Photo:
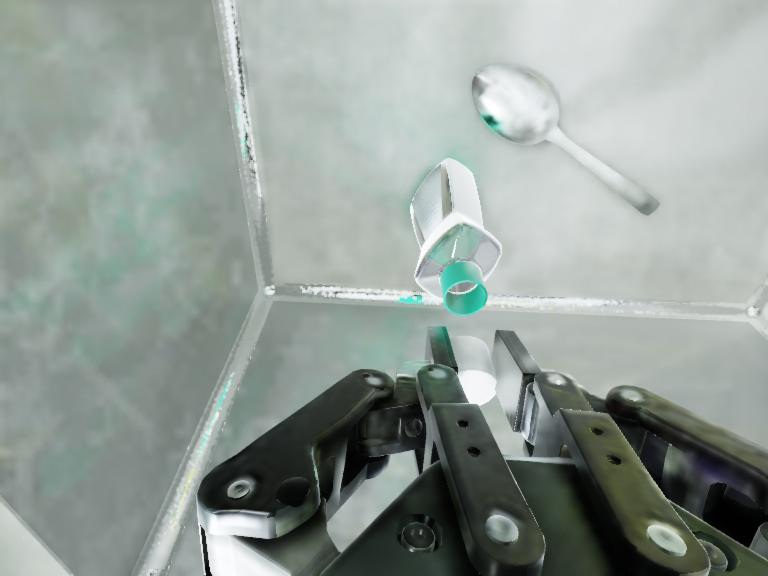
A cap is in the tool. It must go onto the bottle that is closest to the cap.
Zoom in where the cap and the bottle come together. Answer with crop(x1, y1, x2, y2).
crop(350, 240, 540, 430)
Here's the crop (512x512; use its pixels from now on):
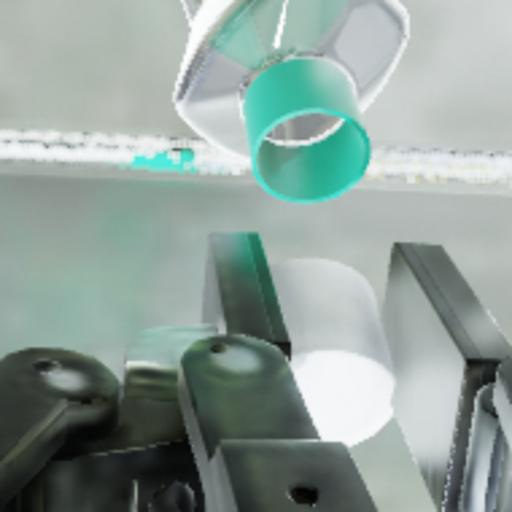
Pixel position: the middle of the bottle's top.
(310, 157)
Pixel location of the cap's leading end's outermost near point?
(287, 259)
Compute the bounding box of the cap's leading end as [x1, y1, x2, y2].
[224, 257, 375, 362]
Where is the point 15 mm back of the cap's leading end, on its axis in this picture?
(314, 388)
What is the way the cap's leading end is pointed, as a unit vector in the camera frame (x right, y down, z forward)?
[-0.01, -0.61, 0.79]
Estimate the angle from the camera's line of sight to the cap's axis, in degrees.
48°
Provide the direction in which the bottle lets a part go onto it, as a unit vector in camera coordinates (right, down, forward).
[0.01, -0.59, 0.81]
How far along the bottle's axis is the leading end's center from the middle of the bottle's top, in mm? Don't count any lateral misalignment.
27.2 mm
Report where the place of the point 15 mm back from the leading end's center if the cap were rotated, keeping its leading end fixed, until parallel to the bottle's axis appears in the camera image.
(313, 386)
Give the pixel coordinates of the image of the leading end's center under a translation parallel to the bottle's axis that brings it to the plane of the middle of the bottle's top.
(278, 199)
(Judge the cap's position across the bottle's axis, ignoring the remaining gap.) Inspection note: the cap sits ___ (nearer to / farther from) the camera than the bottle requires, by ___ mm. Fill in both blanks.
Farther from, 7.8 mm
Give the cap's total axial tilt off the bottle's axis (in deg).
2°
